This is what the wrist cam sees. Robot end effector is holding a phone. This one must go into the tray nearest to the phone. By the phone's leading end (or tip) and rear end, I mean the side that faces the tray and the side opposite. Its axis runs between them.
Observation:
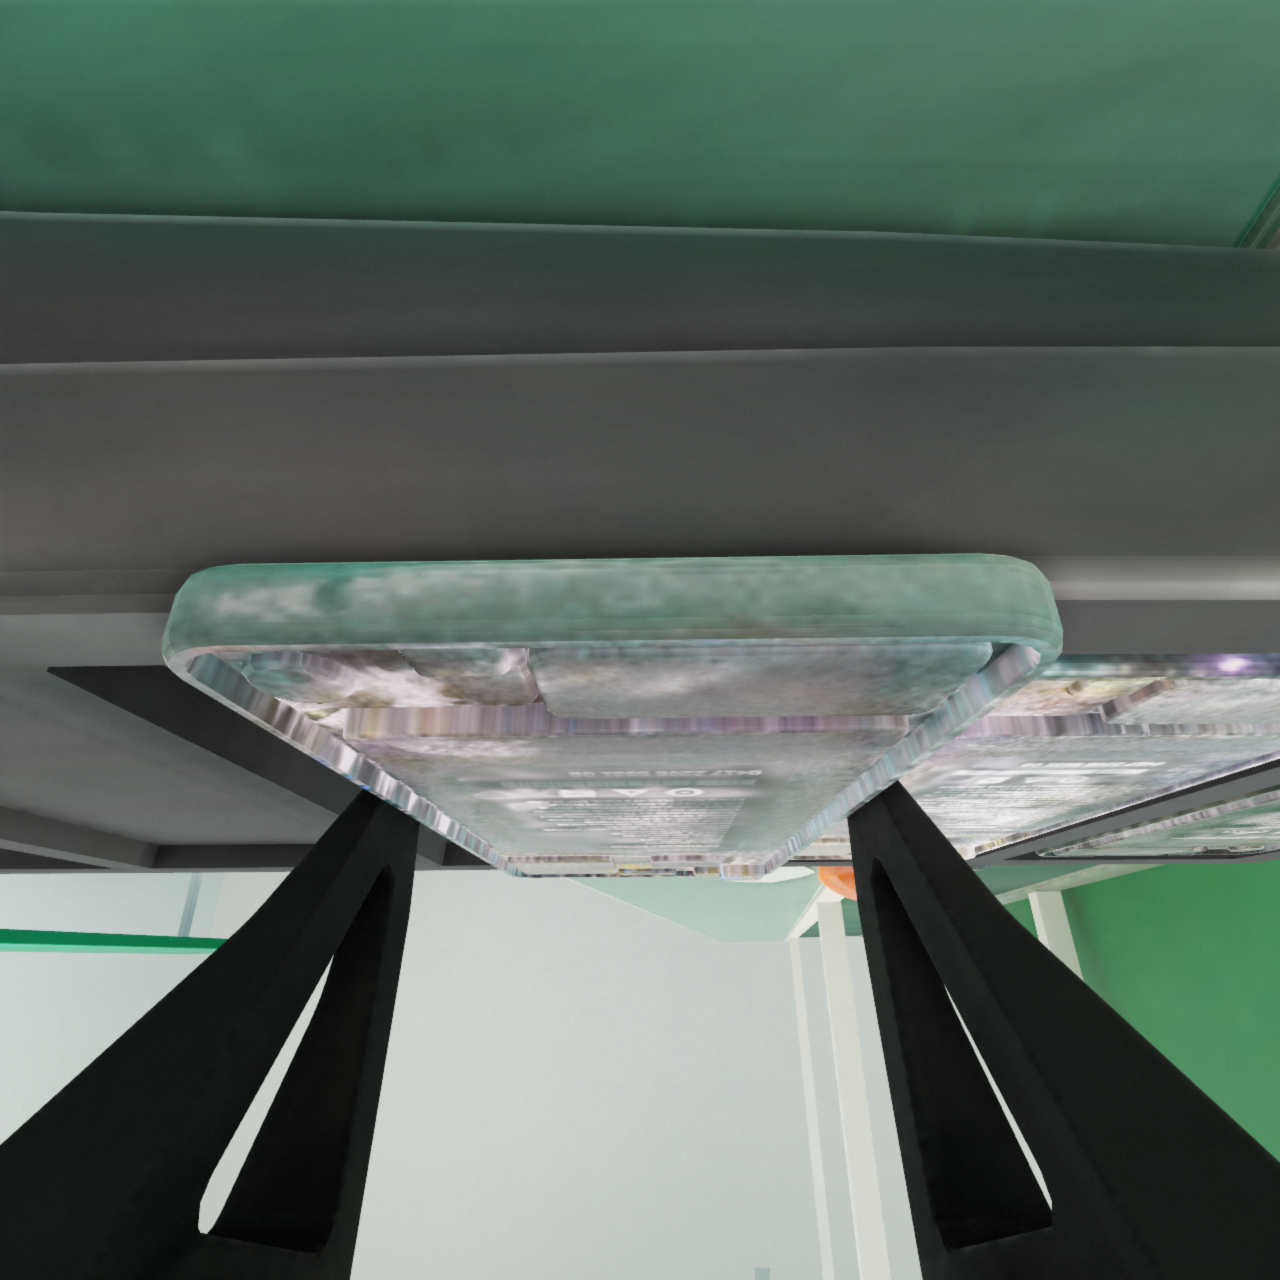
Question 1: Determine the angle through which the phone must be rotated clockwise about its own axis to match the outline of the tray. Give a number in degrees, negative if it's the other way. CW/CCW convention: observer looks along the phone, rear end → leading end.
1.0
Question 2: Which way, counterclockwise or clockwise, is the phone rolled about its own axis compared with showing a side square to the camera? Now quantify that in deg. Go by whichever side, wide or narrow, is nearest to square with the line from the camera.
Counterclockwise, 1.4°
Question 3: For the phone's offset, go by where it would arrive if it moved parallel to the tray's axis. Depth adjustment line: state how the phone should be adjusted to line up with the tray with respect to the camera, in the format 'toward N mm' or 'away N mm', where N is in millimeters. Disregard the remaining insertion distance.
away 32 mm
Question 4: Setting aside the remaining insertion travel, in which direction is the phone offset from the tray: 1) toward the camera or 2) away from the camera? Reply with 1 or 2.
1
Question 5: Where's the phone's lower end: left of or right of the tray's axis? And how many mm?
Right, 21 mm
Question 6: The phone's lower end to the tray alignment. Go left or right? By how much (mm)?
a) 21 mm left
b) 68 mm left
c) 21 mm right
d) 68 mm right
a
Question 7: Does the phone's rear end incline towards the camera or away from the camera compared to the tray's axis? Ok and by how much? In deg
Away, 0.3°
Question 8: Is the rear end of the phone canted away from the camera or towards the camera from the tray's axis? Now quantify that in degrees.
Away, 0.3°
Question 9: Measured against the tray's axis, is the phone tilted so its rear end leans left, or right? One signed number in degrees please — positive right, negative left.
-0.7
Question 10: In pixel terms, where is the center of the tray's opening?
(530, 811)
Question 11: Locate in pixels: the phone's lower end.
(633, 787)
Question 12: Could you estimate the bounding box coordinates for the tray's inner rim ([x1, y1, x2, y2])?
[31, 645, 803, 865]
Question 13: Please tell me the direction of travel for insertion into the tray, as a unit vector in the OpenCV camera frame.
[-0.02, -0.91, 0.42]
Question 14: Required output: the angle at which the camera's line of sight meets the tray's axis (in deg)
78.8°
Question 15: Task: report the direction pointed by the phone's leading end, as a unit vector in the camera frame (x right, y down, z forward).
[-0.01, -0.91, 0.42]
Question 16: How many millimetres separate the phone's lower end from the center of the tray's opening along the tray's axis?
2 mm
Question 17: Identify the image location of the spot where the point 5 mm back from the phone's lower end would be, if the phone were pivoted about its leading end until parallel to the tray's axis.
(633, 814)
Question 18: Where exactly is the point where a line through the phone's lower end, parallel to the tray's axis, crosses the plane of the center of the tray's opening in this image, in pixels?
(633, 776)
